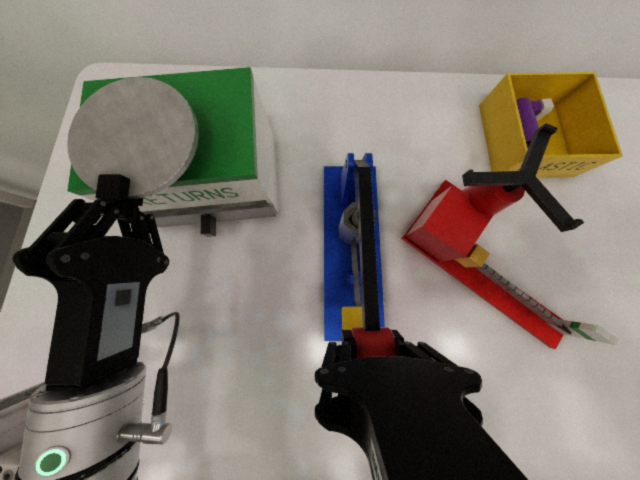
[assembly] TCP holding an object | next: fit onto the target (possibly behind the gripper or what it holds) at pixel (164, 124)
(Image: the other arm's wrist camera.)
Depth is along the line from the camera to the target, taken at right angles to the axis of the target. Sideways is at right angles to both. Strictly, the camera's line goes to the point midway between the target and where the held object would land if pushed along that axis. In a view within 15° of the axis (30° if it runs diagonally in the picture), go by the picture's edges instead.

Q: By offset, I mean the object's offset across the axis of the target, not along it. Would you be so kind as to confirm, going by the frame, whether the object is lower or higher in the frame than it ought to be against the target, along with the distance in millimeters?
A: Lower, 25.6 mm

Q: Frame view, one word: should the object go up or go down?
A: up

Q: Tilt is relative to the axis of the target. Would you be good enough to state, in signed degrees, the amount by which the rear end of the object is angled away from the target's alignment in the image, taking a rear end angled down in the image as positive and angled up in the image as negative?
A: +4°

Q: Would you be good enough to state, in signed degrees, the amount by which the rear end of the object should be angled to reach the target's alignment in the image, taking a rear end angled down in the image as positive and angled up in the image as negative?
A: -4°
